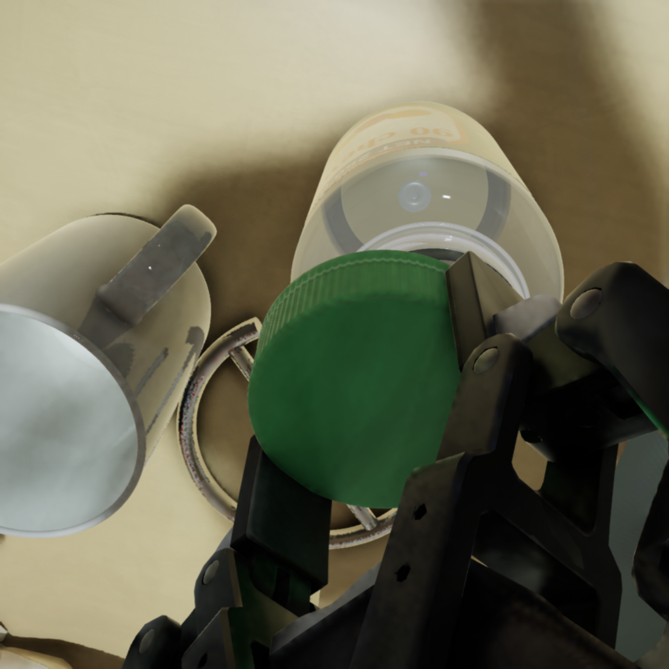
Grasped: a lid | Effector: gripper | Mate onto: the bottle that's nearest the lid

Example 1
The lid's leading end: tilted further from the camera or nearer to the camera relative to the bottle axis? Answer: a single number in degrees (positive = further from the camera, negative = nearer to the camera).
-9
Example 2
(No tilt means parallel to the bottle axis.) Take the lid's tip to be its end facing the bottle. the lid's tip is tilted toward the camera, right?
yes
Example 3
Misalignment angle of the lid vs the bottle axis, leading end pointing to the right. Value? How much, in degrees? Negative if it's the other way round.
0
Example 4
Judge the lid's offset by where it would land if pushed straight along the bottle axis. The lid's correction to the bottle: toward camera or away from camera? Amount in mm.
Away from camera, 2.6 mm.
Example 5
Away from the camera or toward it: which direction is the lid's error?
Toward the camera.
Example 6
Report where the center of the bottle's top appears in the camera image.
[430, 339]
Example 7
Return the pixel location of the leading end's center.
[382, 361]
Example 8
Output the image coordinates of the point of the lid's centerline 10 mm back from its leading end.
[382, 387]
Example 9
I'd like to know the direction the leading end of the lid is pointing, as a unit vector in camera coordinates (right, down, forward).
[0.05, -0.54, 0.84]
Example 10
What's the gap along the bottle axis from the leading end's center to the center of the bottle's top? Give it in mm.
17.2 mm
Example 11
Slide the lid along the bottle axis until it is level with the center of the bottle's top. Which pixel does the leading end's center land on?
[383, 332]
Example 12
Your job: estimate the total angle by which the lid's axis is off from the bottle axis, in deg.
9
